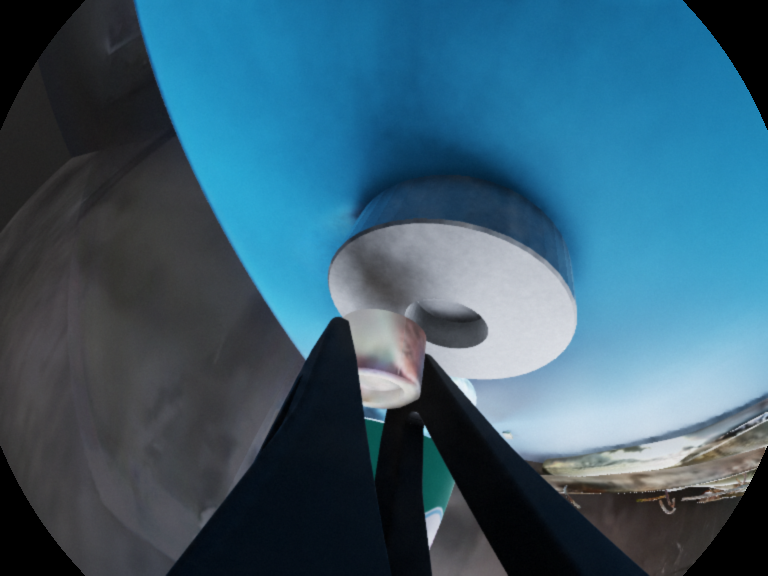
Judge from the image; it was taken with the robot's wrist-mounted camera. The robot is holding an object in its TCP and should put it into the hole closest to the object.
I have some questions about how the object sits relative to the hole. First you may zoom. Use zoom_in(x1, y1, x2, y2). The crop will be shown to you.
zoom_in(210, 120, 540, 450)
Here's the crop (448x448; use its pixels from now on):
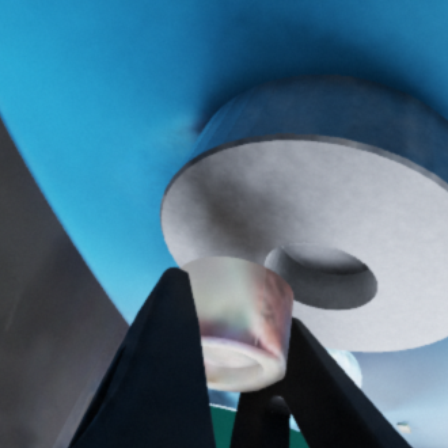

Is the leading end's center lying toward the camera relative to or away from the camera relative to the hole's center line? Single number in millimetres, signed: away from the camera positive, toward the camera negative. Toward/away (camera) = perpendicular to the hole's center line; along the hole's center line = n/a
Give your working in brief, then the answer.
Leading end at (233, 292), hole at (319, 280)
Gap along the axis ≈ 8.3 mm
Pushed straight in, it lands at (248, 256)
Its miss has a component of 0.2 px toward the camera
Scale that way ≈ 2.75 px/mm
Offset = 0.2 / 2.75 = 0.1 mm
Answer: -0.1

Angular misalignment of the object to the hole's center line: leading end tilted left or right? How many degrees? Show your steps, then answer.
Leading end at (233, 292)
10 mm back along its center line: (224, 342)
If it were straight, that would be at (214, 341)
The difference has a component of 10.3 px right
At about 5.87 px/mm, that's 10.3 / 5.87 = 1.8 mm
Its back end leans asin(1.8 / 10) = 10° that way, so its leading end points left
Answer: Left, 10°

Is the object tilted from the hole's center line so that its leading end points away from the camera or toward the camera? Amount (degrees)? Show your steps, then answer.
Leading end at (233, 292)
10 mm back along its center line: (224, 342)
If it were straight, that would be at (214, 341)
The difference has a component of 1.4 px toward the camera
At about 1.91 px/mm, that's 1.4 / 1.91 = 0.7 mm
Its back end leans asin(0.7 / 10) = 4° that way, so its leading end points away from the camera
Answer: Away, 4°
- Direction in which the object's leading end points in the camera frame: [0.16, -0.75, 0.65]
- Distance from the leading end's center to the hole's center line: 14.4 mm
